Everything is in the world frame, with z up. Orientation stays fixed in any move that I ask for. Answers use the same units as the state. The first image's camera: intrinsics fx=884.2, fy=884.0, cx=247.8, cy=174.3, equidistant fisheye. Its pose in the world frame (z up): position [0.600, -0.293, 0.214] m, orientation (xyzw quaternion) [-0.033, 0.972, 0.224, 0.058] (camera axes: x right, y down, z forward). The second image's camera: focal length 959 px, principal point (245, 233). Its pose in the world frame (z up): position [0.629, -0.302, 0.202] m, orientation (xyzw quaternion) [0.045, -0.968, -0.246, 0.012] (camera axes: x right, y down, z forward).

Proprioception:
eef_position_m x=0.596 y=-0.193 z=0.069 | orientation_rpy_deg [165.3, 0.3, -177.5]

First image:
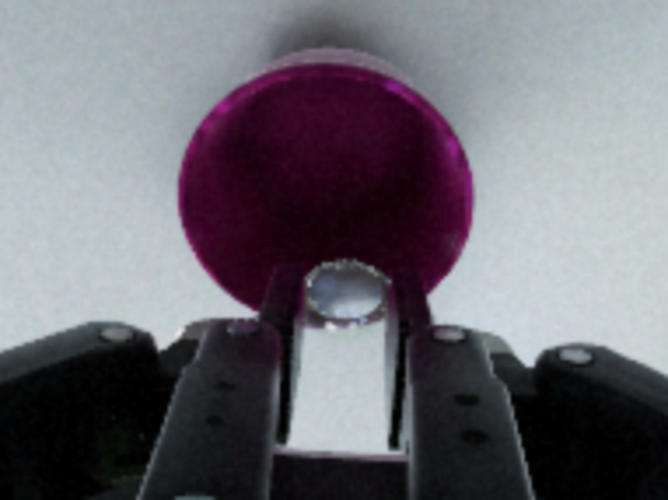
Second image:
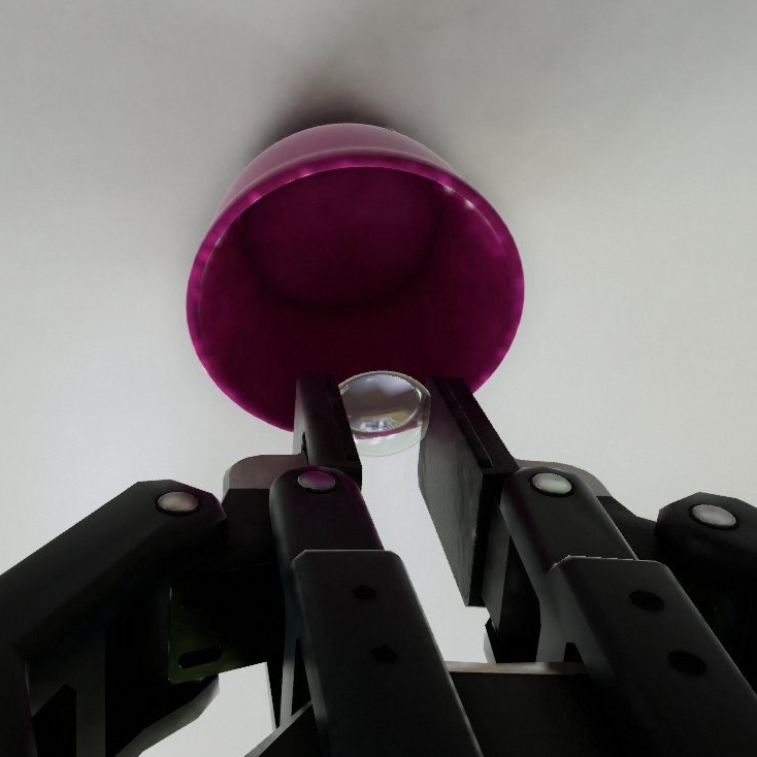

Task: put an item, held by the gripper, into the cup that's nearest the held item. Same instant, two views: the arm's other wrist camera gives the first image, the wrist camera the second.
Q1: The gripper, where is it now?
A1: x=0.596 y=-0.193 z=0.069
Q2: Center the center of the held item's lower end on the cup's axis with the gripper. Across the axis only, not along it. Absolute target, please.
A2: x=0.602 y=-0.209 z=0.069
